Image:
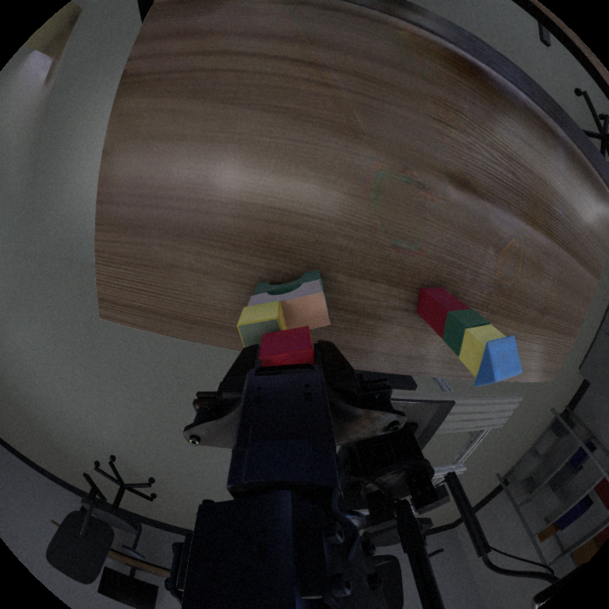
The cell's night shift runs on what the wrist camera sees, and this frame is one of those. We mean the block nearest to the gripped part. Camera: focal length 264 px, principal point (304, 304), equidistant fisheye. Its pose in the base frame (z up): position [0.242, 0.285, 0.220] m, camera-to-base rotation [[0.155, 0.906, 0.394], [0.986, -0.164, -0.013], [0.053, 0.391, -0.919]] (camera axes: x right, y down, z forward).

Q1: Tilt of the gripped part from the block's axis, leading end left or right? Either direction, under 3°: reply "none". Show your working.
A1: Leading end at (289, 347)
10 mm back along its center line: (289, 355)
If it were straight, that would be at (289, 356)
The difference has a component of 0.1 px left
At about 1.57 px/mm, that's 0.1 / 1.57 = 0.1 mm
Its rear end leans asin(0.1 / 10) = 1° that way, so its leading end points right
So: none
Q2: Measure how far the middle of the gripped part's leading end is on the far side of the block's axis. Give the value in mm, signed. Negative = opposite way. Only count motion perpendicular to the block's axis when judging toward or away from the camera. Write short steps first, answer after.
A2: Leading end at (289, 347), block at (262, 340)
Gap along the axis ≈ 5.2 mm
Pushed straight on, it lands at (289, 343)
Its miss has a component of 1.3 px away from the camera
Scale that way ≈ 1.25 px/mm
Offset = 1.3 / 1.25 = 1.0 mm
So: +1.0
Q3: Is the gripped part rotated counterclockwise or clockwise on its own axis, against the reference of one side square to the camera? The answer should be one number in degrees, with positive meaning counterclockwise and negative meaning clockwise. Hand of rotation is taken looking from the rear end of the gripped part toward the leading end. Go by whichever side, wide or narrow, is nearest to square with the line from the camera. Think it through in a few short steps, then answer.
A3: Across its leading end, its midline runs from (267, 351) to (312, 343)
Square to the camera, that would run from (267, 347) to (312, 347)
So it's rolled about 11° counterclockwise
So: +11
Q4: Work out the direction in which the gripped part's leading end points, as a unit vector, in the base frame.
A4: [0.03, 0.00, -1.00]
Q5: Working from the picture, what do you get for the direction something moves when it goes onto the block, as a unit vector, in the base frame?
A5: [0.00, 0.00, -1.00]
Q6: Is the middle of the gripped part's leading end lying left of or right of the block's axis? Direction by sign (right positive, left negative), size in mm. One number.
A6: +18.8
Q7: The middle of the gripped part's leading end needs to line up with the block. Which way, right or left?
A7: left
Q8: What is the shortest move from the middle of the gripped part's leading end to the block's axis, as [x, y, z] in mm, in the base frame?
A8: [-6.1, -17.8, 0.0]
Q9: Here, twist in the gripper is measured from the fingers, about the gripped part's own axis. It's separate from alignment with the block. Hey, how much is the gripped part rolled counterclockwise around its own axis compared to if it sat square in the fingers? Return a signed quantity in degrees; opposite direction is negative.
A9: +6
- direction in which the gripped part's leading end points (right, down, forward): [-0.05, -0.36, 0.93]
